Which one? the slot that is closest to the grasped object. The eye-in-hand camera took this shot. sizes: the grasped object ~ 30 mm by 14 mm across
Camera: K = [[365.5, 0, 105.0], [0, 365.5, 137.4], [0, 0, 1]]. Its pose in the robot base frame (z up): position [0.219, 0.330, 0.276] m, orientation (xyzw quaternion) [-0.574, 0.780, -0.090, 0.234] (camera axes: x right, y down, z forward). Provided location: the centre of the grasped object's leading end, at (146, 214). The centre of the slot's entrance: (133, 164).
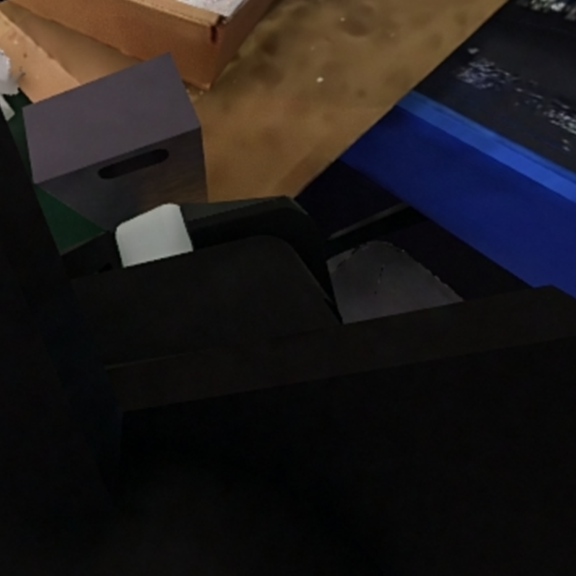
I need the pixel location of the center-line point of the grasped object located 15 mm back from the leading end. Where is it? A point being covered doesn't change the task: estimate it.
(158, 251)
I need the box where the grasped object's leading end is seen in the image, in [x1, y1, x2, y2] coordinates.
[116, 201, 177, 225]
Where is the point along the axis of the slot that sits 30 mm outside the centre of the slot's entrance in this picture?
(154, 233)
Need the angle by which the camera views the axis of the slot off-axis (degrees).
67°
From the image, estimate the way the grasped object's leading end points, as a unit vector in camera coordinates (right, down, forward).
[-0.24, -0.86, 0.45]
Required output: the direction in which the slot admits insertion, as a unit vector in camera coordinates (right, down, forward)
[-0.23, -0.85, 0.47]
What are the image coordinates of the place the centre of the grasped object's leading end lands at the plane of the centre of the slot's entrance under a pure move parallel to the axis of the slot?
(132, 166)
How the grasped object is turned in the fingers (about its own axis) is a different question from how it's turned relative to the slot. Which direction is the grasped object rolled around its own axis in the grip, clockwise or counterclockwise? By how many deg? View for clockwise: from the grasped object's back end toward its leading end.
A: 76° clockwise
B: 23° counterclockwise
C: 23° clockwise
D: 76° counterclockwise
B
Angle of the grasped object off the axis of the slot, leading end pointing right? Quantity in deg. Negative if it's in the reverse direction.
0
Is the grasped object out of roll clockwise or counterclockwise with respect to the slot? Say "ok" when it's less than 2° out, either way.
Counterclockwise
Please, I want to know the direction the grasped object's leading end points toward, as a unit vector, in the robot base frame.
[1.00, 0.00, 0.02]
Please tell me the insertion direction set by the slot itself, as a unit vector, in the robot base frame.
[1.00, 0.00, 0.00]
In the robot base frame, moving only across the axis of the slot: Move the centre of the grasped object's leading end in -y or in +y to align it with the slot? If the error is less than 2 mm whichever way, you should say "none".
none
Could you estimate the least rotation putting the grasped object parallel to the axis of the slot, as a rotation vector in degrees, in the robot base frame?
[0, 1, 0]
